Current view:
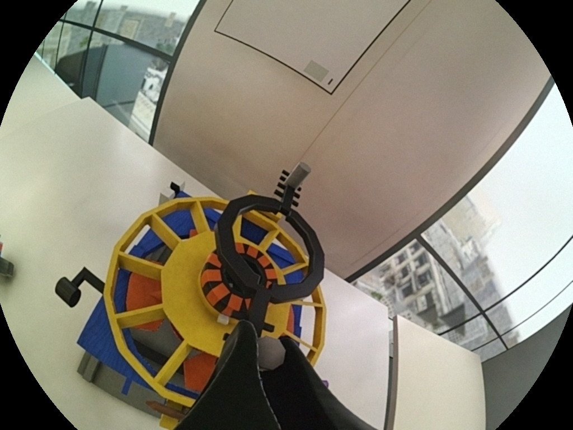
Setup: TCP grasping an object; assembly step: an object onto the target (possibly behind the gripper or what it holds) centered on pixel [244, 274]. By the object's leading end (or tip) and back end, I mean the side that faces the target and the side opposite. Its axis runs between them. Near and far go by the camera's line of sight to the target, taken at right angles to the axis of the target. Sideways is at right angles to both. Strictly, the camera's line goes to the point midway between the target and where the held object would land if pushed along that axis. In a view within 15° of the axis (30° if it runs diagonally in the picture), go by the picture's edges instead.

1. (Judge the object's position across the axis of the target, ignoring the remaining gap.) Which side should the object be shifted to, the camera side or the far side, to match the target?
The camera side, 14.4 mm.
